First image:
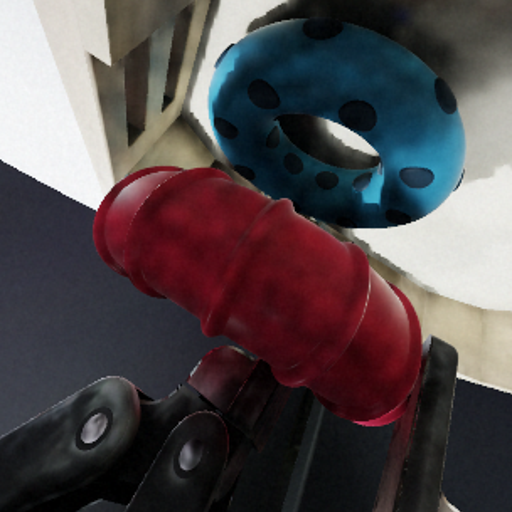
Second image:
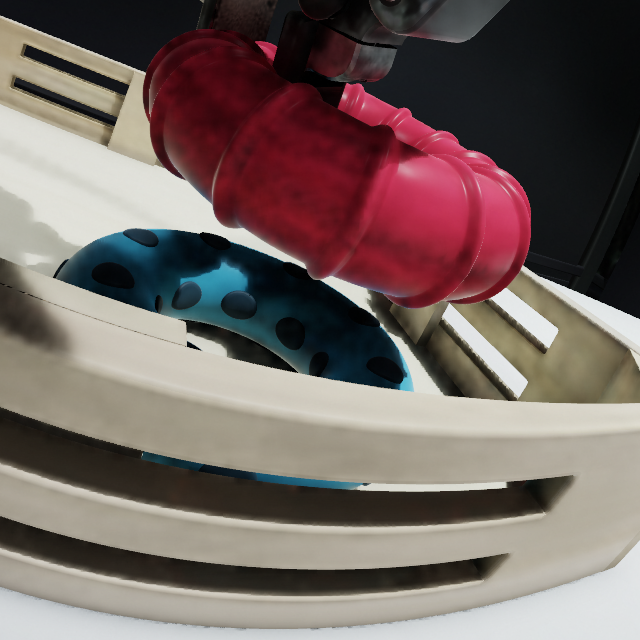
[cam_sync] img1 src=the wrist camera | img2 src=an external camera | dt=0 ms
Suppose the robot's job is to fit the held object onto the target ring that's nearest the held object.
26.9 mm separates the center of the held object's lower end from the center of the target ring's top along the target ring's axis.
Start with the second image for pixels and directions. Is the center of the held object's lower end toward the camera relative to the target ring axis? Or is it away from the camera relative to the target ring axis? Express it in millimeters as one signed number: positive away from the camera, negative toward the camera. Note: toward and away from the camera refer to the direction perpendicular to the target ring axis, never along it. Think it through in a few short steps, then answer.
The second image: leading end at (315, 206), target ring at (256, 299)
The first image: leading end at (282, 249), target ring at (313, 177)
Let g be the gap along the axis, d the offset away from the second image's camera, and s the offset to the right in the second image
s ≈ 3.8 mm
In the second image it looks 26.0 mm out along the axis: 0.91 g + 0.41 d - 0.01 s = 26.0
In the first image it looks 0.4 mm across the axis (right is positive): 0.77 d - 0.64 s = 0.4
Solving: g = 27.0 mm, d = 3.7 mm
=> 3.7
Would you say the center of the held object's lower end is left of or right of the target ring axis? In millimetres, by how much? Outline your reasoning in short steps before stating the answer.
Leading end at (315, 206), target ring at (256, 299)
Gap along the axis ≈ 26.9 mm
Pushed straight on, it lands at (273, 300)
Its miss has a component of 15.2 px right
Scale that way ≈ 4.01 px/mm
Offset = 15.2 / 4.01 = 3.8 mm
=> Right, 3.8 mm
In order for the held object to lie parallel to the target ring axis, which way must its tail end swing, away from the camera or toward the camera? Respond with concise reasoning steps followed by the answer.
If it were straight, the held object would be seen about 78° from end-on
It's seen about 72° from end-on
Its tail end leans 78 - 72 = 6° toward the camera, so its leading end points away from the camera
=> Away
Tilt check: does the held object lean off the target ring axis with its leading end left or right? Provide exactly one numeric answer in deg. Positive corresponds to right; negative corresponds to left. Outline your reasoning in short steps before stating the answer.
Leading end at (315, 206)
20 mm back along its center line: (353, 133)
If it were straight, that would be at (347, 129)
The difference has a component of 6.5 px right
At about 4.26 px/mm, that's 6.5 / 4.26 = 1.5 mm
Its tail end leans asin(1.5 / 20) = 4° that way, so its leading end points left
=> -4
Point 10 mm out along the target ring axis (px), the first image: (303, 200)
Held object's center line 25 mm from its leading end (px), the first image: (237, 326)
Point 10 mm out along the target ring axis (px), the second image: (272, 265)
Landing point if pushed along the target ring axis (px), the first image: (311, 183)
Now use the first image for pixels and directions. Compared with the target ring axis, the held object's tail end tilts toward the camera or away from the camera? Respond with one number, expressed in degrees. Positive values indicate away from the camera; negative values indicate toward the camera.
0
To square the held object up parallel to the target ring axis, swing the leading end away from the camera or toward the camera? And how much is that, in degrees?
0 deg
